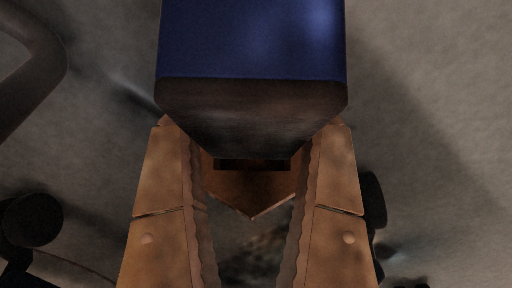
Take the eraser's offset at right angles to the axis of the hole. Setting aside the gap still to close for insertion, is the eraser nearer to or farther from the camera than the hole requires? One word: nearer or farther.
farther

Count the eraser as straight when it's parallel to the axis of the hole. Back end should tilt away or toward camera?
away
